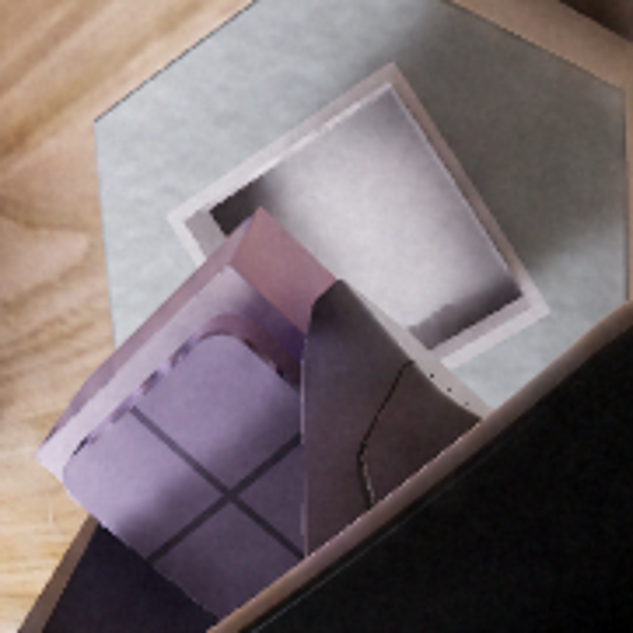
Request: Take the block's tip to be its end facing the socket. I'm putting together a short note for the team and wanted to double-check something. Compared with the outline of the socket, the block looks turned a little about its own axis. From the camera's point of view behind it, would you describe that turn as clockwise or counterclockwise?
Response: Counterclockwise
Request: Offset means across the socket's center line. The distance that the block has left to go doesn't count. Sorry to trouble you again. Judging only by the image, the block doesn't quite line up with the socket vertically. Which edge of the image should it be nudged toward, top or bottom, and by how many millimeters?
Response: Top, 11.8 mm
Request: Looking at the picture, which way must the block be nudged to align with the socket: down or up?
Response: Up
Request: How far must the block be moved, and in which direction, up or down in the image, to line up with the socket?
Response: 11.8 mm up
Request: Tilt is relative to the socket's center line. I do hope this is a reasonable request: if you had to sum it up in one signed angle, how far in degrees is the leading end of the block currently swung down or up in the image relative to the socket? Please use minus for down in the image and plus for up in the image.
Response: +8.0°
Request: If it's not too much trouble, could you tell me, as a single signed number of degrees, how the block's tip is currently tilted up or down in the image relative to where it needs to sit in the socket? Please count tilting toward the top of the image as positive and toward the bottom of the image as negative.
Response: +8.0°
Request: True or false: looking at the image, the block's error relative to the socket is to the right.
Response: False
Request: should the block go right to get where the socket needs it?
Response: yes
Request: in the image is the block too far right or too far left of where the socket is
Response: too far left
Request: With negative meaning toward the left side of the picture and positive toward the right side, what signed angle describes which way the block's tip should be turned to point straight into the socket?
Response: +8.2°
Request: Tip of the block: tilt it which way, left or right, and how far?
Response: 8.2° to the right
